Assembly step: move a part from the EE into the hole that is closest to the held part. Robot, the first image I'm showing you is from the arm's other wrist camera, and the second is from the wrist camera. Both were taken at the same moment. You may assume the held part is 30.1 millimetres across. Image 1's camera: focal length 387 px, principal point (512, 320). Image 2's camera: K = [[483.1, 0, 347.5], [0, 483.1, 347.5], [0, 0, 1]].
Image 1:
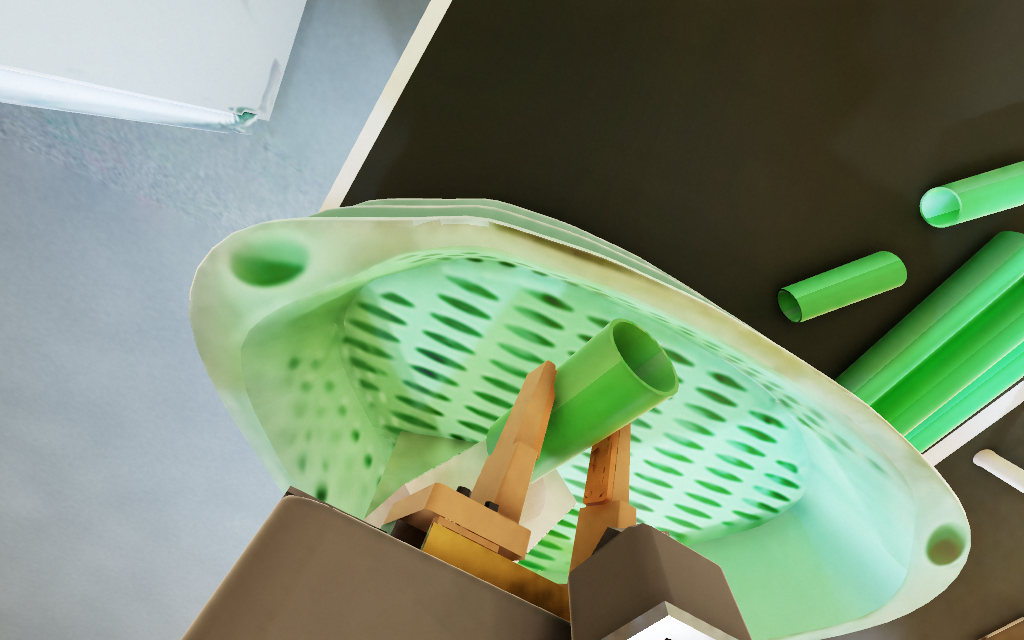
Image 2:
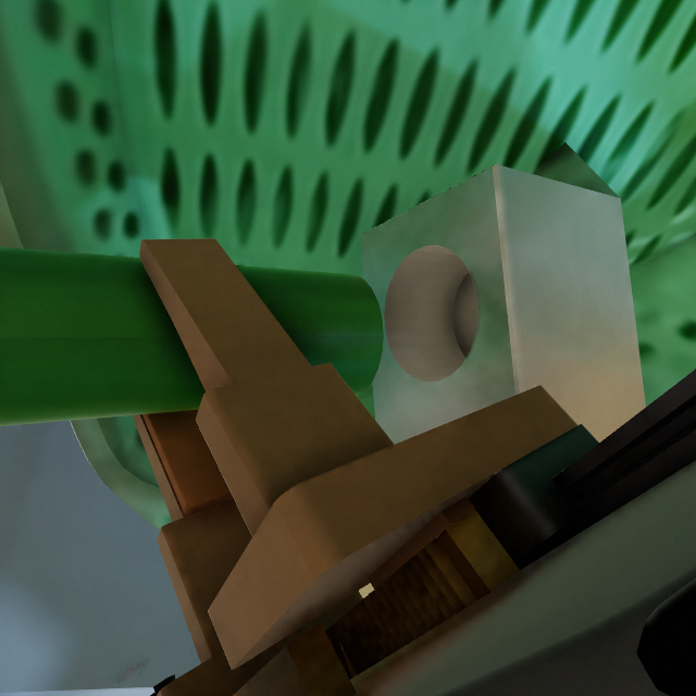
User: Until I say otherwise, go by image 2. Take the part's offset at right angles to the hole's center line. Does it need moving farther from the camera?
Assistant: No.

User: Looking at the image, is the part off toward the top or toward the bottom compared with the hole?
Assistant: It's off toward the bottom of the image.
